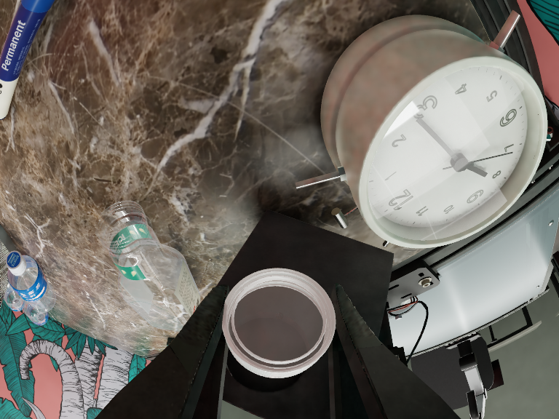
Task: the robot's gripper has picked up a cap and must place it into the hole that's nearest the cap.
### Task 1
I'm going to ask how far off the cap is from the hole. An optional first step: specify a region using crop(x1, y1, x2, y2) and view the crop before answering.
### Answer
crop(190, 239, 370, 419)
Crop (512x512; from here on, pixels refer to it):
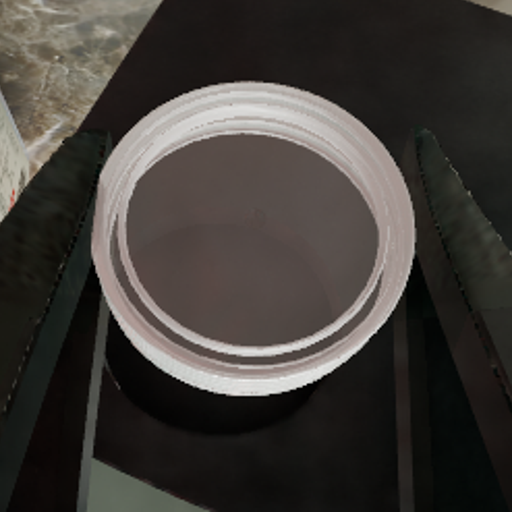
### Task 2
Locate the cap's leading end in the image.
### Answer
(247, 254)
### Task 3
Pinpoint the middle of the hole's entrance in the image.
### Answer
(218, 316)
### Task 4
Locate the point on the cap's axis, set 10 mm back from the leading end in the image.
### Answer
(252, 232)
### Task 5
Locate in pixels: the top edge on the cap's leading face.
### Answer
(248, 127)
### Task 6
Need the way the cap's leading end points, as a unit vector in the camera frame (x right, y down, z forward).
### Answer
[-0.07, 0.69, 0.72]
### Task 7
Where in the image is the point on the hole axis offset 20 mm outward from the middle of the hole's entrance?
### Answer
(220, 288)
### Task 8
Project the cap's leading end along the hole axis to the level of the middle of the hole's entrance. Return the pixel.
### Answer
(239, 301)
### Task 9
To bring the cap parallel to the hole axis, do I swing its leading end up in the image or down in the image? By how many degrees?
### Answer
1 degree down
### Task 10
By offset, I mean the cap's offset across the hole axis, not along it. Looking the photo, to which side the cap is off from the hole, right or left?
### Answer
Right
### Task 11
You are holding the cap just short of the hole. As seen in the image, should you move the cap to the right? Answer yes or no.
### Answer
No
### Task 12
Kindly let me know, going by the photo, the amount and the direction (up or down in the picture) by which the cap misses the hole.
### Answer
Up, 3 mm
